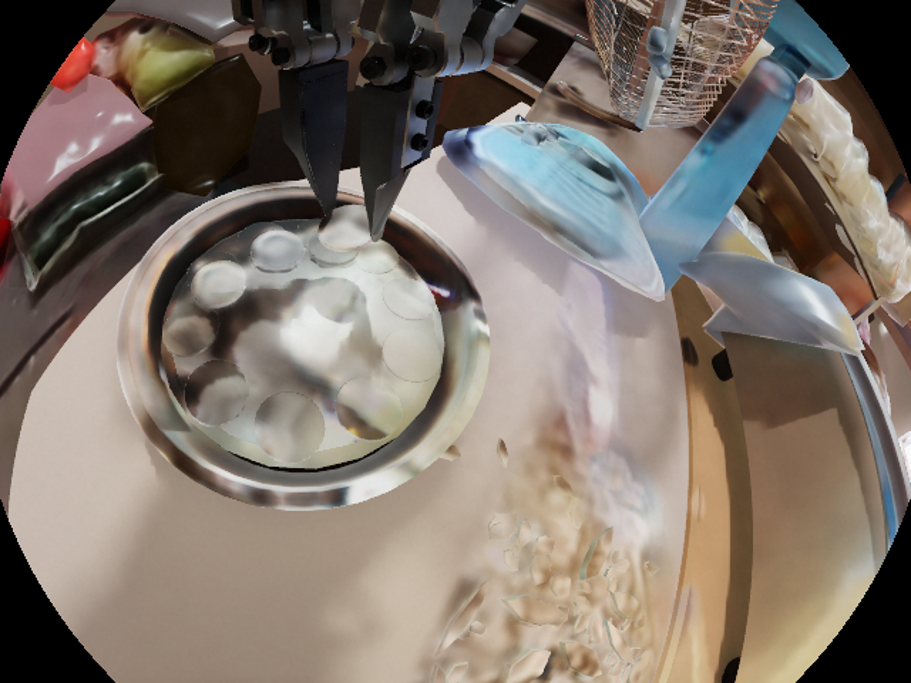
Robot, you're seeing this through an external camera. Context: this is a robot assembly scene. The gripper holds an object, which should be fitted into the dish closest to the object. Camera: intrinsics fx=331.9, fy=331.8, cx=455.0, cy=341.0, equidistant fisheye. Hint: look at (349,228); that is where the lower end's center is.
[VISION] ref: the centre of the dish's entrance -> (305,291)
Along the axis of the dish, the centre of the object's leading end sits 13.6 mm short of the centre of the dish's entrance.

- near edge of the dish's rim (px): (290,492)
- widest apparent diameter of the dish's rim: 350 px
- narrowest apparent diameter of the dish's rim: 302 px
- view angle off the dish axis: 40 deg
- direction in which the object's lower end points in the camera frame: [-0.14, 0.43, 0.89]
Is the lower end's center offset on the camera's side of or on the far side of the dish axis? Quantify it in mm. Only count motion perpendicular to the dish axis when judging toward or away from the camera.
22.4 mm to the far side
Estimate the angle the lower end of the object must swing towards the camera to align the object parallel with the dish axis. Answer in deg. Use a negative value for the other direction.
+6
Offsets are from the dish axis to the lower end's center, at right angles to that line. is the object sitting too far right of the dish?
yes
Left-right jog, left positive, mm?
13.2 mm
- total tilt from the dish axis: 17 deg
